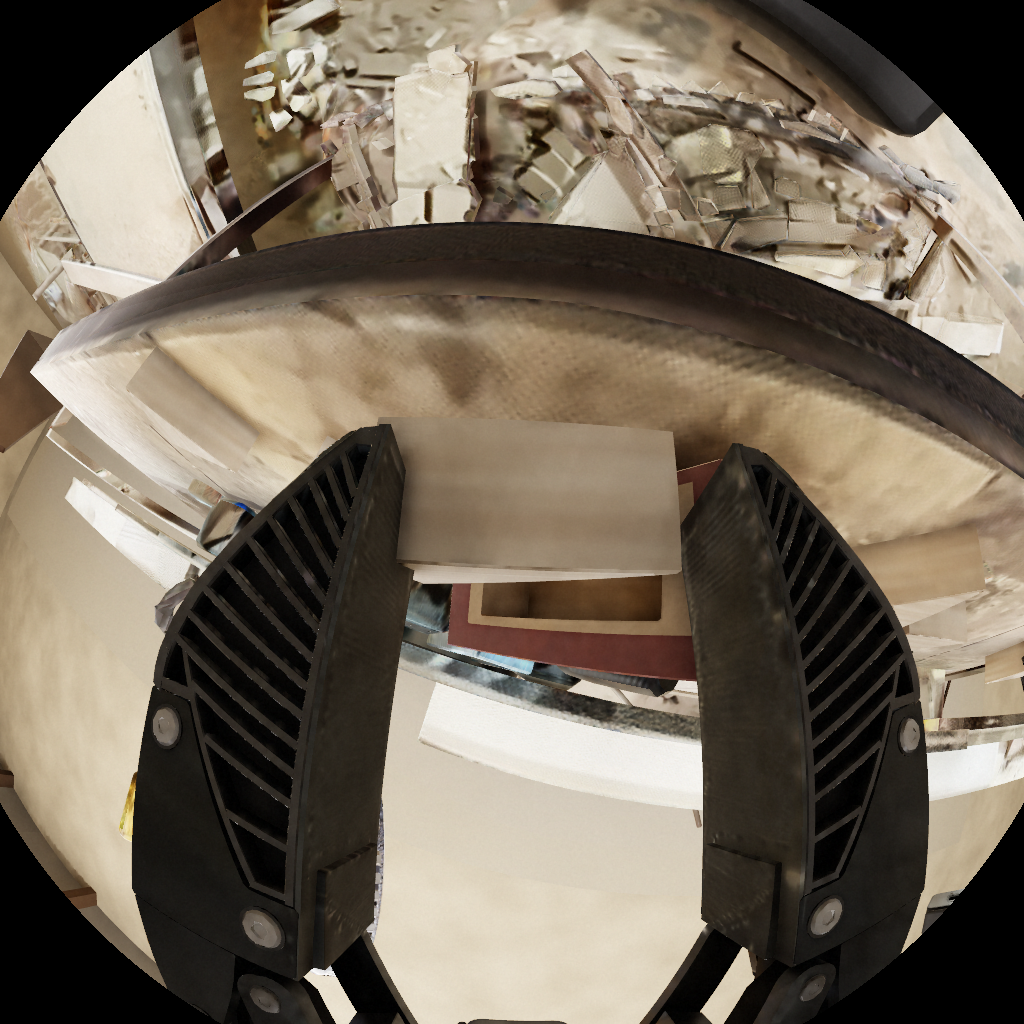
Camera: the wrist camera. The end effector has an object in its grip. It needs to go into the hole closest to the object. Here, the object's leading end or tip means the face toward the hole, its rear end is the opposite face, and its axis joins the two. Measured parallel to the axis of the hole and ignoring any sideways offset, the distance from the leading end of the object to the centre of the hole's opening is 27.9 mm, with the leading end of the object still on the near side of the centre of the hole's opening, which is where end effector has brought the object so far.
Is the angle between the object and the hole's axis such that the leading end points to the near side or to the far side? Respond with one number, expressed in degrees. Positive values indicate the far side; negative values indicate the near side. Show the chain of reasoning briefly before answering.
If it were straight, the object would be seen about 55° from end-on
It's seen about 45° from end-on
Its rear end leans 55 - 45 = 10° to the near side, so its leading end points to the far side
Answer: 10
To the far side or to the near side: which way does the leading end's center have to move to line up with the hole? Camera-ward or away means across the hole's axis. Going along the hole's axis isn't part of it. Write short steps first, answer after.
Leading end at (519, 525), hole at (553, 572)
Gap along the axis ≈ 27.9 mm
Pushed straight in, it lands at (605, 547)
Its miss has a component of 46.4 px to the near side
Scale that way ≈ 2.57 px/mm
Offset = 46.4 / 2.57 = 18.1 mm
Answer: Far side
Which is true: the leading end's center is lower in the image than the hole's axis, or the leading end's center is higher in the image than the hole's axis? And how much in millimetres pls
Higher, 9.4 mm
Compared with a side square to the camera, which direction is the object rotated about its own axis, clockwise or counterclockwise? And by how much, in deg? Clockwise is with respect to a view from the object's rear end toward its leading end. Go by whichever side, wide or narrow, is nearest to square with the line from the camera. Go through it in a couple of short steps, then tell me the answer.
Across its leading end, its midline runs from (517, 582) to (521, 472)
Square to the camera, that would run from (505, 579) to (534, 471)
So it's rolled about 17° counterclockwise
Answer: Counterclockwise, 17°
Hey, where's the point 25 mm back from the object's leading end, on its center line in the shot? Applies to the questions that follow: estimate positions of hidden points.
(420, 498)
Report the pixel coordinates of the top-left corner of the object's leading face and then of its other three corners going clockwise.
(430, 498), (672, 431), (681, 573), (423, 583)
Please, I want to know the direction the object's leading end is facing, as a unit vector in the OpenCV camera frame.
[0.70, 0.21, 0.69]
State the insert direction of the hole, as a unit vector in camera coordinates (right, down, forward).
[0.80, 0.22, 0.56]
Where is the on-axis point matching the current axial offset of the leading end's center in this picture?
(469, 556)
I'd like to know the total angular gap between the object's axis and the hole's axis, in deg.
9°
